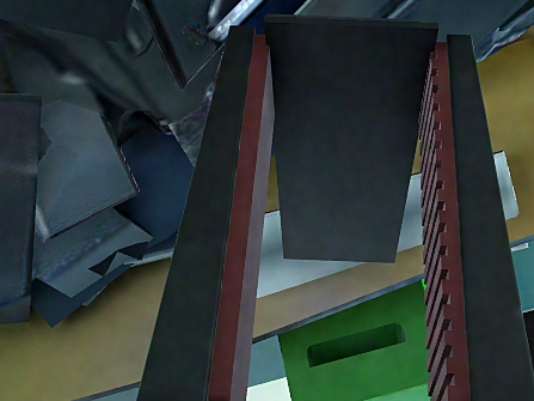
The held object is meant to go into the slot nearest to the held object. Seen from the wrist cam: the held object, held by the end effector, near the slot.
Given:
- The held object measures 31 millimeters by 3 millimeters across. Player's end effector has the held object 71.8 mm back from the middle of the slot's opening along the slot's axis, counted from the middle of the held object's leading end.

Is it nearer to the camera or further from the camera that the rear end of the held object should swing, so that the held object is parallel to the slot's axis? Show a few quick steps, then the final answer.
If it were straight, the held object would be seen about 28° from end-on
It's seen about 27° from end-on
Its rear end leans 28 - 27 = 1° nearer to the camera, so its leading end points further from the camera
=> further
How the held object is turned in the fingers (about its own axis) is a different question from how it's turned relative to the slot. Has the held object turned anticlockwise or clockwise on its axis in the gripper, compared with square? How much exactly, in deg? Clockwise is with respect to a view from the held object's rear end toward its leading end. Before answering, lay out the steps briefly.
Across its leading end, its midline runs from (283, 254) to (394, 258)
Square in the fingers, that would run from (283, 254) to (394, 258)
So it's rolled about 0°
=> 0°
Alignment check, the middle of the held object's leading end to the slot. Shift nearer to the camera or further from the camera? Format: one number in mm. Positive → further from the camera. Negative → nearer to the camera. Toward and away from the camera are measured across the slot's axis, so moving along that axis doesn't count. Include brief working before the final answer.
Leading end at (339, 256), slot at (355, 344)
Gap along the axis ≈ 71.8 mm
Pushed straight in, it lands at (359, 349)
Its miss has a component of 5.7 px nearer to the camera
Scale that way ≈ 2.66 px/mm
Offset = 5.7 / 2.66 = 2.1 mm
=> +2.1
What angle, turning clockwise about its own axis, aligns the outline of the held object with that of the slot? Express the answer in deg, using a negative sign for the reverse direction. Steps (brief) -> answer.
Across its leading end, its midline runs from (283, 254) to (394, 258)
Matched to the slot, that would run from (284, 267) to (392, 245)
So it's rolled about 15° clockwise
=> -15
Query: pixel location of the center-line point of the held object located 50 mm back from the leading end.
(344, 155)
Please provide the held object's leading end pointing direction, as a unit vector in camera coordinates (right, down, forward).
[-0.02, 0.53, 0.85]
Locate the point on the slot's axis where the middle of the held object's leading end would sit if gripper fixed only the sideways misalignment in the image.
(334, 250)
